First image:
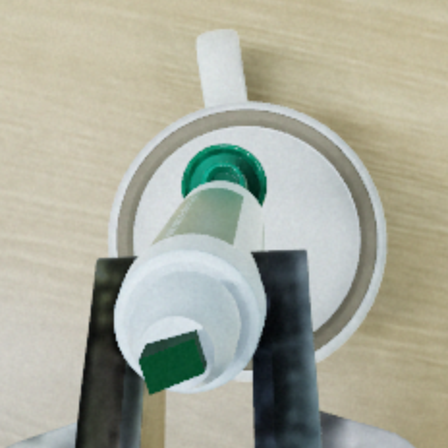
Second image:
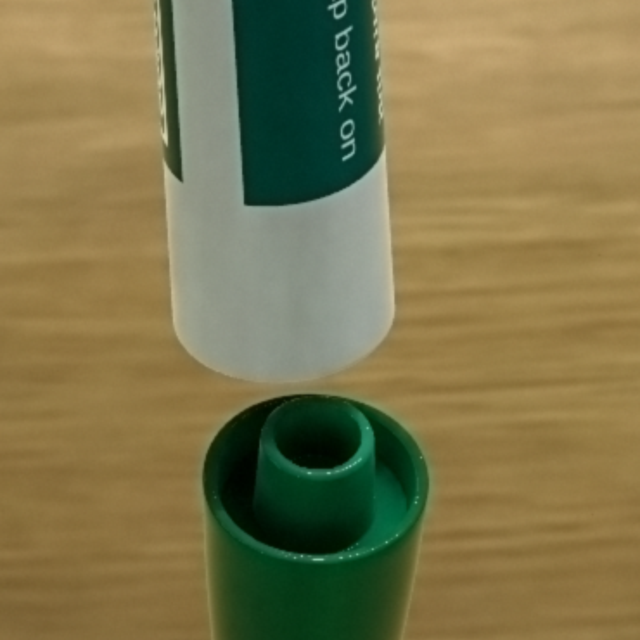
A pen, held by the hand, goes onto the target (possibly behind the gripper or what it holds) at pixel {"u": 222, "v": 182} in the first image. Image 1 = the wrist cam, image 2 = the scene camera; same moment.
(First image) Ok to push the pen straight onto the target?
Not yet. Tilt the pen's back end 12 deg up in the image, pivoting on its bottom. Move the pen 9.3 mm up in the image. Then slide it straight on.
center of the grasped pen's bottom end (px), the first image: (220, 224)
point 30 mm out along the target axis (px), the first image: (215, 160)
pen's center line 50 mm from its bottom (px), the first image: (207, 262)
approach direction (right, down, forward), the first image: [0.06, 0.16, 0.99]
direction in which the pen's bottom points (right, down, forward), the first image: [0.05, -0.05, 1.00]
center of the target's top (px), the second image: (317, 435)
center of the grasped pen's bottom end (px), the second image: (284, 319)
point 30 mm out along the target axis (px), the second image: (330, 180)
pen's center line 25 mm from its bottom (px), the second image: (268, 68)
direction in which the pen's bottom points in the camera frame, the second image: [0.02, 0.83, 0.56]
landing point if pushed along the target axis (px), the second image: (282, 354)
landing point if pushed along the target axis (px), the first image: (221, 226)
